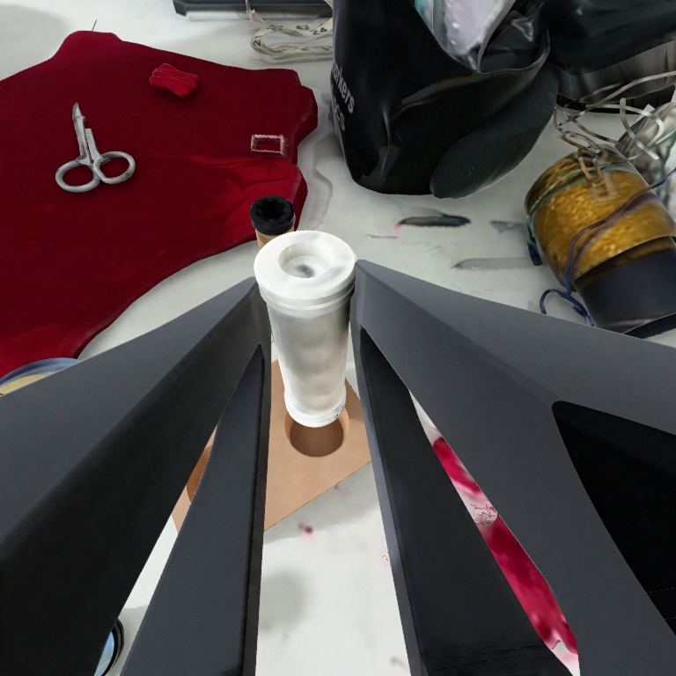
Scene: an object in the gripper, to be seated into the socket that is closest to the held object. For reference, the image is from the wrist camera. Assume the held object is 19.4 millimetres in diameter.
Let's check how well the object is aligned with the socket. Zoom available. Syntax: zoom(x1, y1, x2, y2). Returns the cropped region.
zoom(190, 200, 510, 520)
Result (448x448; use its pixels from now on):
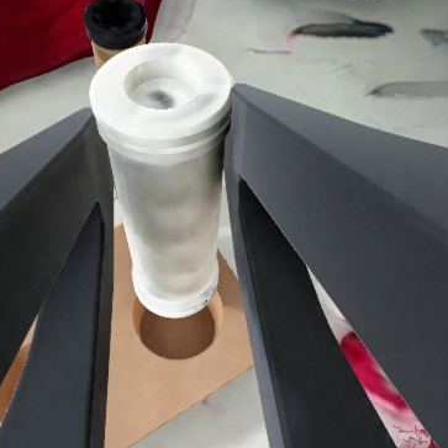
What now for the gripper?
Tilt the object's top 2.4° right and 12.1° down in the image, pivoting on its leading end. Move the object 5 mm down in the image. Then push it straight in.
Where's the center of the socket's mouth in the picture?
[178, 312]
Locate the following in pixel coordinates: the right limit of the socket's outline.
[223, 312]
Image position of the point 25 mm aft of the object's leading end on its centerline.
[172, 218]
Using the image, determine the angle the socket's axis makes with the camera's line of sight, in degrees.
10.7
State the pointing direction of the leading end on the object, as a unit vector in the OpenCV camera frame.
[-0.02, 0.61, 0.79]
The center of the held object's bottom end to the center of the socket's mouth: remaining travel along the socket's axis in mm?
Unclear when looking along the axis: probably 9 to 22 mm. A side view would help.
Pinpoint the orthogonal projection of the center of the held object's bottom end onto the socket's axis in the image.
[178, 301]
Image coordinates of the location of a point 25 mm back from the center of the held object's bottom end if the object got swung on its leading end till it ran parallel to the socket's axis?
[176, 244]
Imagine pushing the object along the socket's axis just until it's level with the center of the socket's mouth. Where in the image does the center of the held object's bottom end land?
[176, 292]
